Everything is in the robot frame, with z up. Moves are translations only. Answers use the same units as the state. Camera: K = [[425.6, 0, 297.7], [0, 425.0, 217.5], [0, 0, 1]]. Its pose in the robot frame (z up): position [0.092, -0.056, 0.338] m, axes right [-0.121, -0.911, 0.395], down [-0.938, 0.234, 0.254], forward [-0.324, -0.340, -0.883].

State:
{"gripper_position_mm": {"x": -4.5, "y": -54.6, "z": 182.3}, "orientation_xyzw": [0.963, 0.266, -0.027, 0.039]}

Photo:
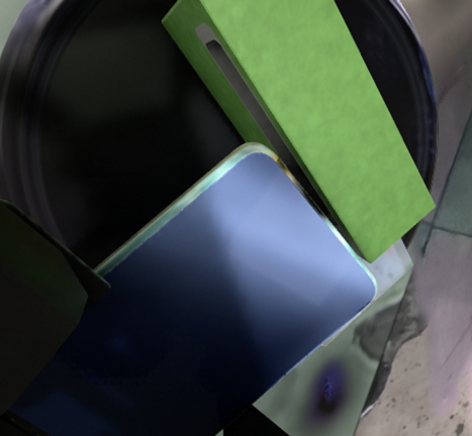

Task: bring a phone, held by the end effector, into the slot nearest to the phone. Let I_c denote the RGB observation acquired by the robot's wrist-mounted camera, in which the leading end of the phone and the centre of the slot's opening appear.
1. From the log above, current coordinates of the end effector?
{"x": -4.5, "y": -54.6, "z": 182.3}
